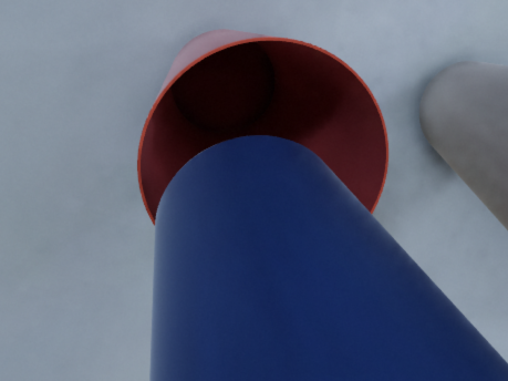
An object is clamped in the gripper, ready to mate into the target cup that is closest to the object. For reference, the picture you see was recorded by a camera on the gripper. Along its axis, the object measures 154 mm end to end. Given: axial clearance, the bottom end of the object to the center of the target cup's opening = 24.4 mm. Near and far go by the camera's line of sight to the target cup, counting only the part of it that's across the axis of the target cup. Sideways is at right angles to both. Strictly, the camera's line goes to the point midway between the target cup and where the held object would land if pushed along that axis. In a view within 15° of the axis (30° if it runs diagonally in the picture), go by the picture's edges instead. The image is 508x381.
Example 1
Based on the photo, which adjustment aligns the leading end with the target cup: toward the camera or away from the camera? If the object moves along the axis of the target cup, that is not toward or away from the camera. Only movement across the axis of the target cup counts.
Toward
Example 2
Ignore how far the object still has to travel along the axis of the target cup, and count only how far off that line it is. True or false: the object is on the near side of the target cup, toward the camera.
False
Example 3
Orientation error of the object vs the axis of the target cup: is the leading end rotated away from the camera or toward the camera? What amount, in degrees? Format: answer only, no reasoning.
Toward, 11°
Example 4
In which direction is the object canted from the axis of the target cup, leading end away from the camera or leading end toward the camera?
Toward
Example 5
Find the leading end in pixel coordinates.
(248, 215)
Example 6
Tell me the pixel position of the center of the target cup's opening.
(267, 163)
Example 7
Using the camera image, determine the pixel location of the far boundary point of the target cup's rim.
(312, 265)
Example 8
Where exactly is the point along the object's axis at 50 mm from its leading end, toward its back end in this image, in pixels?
(286, 316)
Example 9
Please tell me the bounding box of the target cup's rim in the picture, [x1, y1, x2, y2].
[140, 40, 385, 277]
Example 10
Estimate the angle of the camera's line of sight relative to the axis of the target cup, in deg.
20°
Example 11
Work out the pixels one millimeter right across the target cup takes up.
2.8
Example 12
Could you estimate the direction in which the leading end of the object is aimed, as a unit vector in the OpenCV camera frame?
[-0.27, -0.41, 0.87]
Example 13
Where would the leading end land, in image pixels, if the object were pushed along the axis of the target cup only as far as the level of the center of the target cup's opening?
(239, 189)
